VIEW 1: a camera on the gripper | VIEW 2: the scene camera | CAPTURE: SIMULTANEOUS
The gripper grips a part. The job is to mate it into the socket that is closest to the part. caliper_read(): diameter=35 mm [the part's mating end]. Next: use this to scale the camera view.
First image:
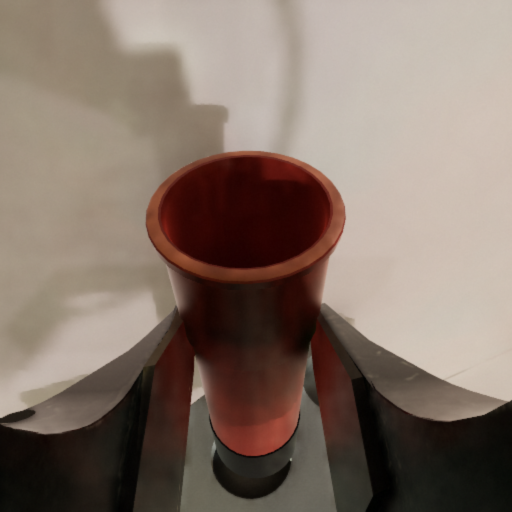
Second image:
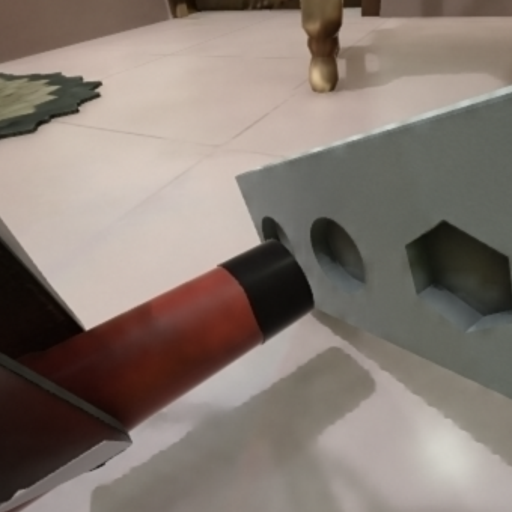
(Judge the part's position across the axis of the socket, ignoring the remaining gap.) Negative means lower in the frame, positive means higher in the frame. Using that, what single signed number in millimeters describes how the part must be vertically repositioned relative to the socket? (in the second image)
-2.2 mm
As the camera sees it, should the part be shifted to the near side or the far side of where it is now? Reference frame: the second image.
the near side
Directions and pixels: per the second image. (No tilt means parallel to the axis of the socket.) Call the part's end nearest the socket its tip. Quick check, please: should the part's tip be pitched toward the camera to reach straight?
No
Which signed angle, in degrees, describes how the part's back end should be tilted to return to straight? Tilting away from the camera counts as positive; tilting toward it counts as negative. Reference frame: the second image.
-2.0°
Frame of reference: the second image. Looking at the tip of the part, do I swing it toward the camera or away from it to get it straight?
Away
